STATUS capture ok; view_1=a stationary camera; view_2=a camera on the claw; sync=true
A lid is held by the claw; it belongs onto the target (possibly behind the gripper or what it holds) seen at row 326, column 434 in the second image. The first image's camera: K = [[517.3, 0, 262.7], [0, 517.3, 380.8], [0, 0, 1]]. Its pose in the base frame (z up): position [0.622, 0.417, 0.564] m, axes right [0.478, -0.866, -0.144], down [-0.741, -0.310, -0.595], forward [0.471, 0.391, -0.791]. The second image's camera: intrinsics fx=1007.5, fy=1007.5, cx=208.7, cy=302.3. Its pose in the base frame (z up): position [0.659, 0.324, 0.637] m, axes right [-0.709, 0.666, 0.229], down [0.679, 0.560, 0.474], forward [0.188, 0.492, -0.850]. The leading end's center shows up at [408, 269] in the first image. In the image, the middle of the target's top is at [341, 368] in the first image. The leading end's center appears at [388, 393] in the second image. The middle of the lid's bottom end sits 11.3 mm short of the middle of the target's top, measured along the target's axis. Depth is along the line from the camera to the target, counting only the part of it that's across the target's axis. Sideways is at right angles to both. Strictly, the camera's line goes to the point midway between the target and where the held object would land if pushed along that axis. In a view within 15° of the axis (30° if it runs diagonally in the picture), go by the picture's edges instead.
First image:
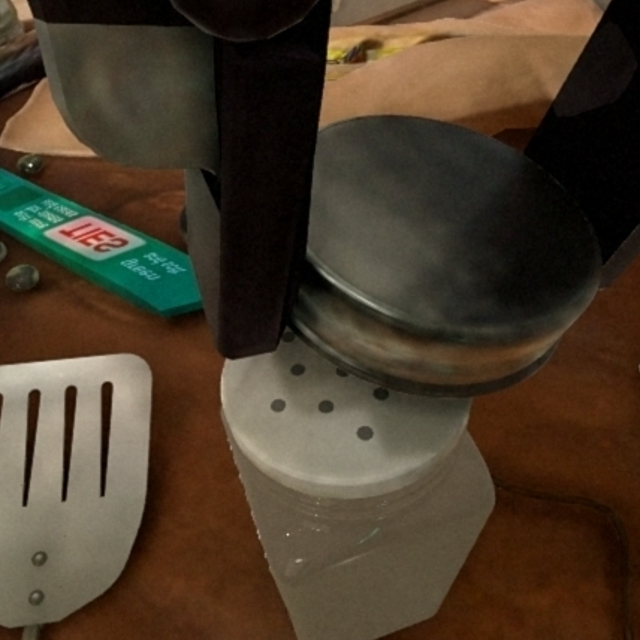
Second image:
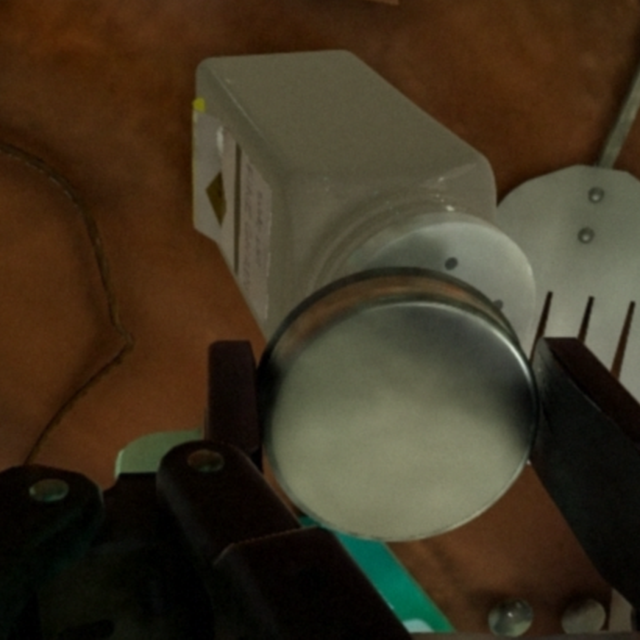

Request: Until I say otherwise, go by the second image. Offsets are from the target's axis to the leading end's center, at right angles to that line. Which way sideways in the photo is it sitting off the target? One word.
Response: left
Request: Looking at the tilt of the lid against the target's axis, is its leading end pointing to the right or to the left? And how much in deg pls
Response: right, 5.5 degrees
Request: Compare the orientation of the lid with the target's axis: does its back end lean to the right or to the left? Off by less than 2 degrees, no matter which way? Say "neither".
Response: left
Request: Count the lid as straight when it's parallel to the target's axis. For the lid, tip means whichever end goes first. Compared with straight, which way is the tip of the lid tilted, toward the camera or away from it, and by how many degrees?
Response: Away from the camera, 13.9°
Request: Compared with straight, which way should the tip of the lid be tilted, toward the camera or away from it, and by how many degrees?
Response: Toward the camera, 13.9°
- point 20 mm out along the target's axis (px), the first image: [338, 269]
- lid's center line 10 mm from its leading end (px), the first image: [435, 212]
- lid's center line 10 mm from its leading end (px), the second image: [400, 422]
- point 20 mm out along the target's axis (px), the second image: [488, 389]
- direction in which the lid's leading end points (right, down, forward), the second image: [-0.01, -0.36, 0.93]
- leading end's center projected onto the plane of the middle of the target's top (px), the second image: [363, 357]
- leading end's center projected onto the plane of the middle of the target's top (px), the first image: [403, 322]
